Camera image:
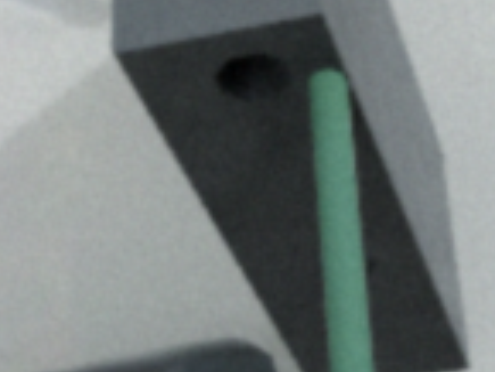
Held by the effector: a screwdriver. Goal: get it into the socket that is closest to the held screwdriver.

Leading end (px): (328, 80)
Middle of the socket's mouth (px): (254, 78)
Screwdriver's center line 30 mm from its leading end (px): (347, 314)
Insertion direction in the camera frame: [-0.06, -0.72, 0.69]
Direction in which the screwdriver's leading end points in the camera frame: [-0.06, -0.73, 0.68]
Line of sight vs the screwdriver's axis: 57°

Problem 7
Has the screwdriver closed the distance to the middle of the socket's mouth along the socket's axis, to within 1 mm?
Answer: Yes
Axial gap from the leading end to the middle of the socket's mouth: 0.6 mm
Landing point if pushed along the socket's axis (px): (328, 76)
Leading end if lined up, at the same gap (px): (254, 82)

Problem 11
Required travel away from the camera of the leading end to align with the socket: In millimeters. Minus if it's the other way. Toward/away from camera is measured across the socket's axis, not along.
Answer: -0.7

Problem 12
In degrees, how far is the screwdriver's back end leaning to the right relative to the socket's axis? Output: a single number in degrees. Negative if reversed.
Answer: 0

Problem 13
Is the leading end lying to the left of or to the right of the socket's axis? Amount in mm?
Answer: Right, 8.9 mm

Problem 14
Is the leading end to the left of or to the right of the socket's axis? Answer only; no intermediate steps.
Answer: Right

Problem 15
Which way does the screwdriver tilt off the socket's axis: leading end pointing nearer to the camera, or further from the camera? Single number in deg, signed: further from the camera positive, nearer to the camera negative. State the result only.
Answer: -1
